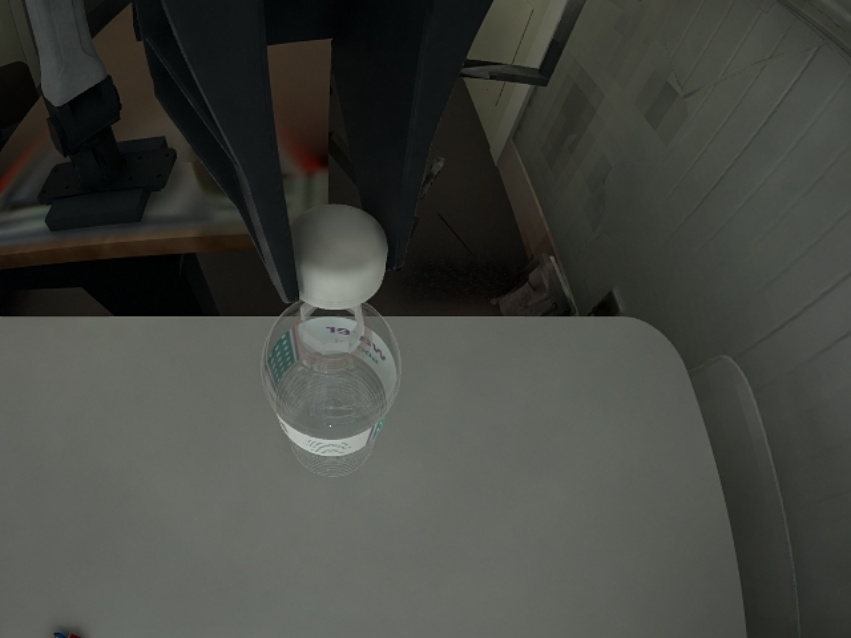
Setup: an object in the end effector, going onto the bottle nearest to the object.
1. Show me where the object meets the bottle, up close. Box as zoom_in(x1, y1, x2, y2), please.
zoom_in(230, 180, 420, 370)
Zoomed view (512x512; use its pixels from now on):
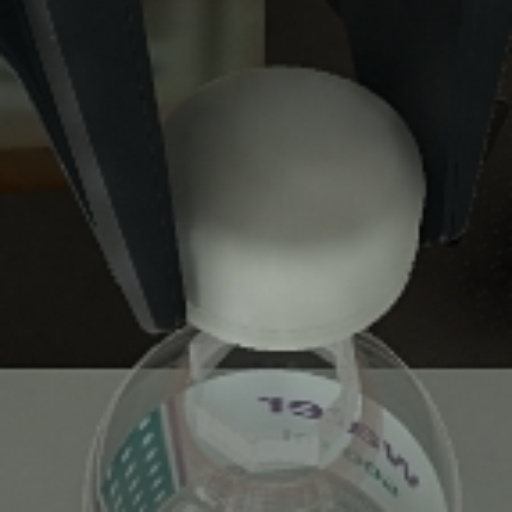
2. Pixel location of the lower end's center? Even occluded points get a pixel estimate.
(280, 235)
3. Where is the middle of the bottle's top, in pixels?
(272, 364)
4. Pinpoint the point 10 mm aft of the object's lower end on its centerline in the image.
(284, 172)
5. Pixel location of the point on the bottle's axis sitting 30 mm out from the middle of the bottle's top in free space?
(276, 227)
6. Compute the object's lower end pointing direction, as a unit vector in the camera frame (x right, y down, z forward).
[-0.22, 0.51, 0.83]
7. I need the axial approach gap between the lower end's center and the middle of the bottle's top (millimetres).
33.1 mm
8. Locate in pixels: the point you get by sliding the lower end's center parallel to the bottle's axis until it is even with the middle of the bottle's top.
(275, 387)
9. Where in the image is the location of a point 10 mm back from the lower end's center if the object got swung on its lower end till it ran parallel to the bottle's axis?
(283, 174)
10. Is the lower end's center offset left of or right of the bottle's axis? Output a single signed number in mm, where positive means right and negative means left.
+0.4
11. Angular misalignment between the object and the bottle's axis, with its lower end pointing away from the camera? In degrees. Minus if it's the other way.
-1.5
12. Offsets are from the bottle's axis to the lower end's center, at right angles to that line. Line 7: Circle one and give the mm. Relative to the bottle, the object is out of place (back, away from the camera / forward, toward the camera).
Forward, toward the camera, 3.4 mm
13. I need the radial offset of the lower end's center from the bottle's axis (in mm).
3.4 mm
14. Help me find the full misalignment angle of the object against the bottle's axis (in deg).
1.8 degrees
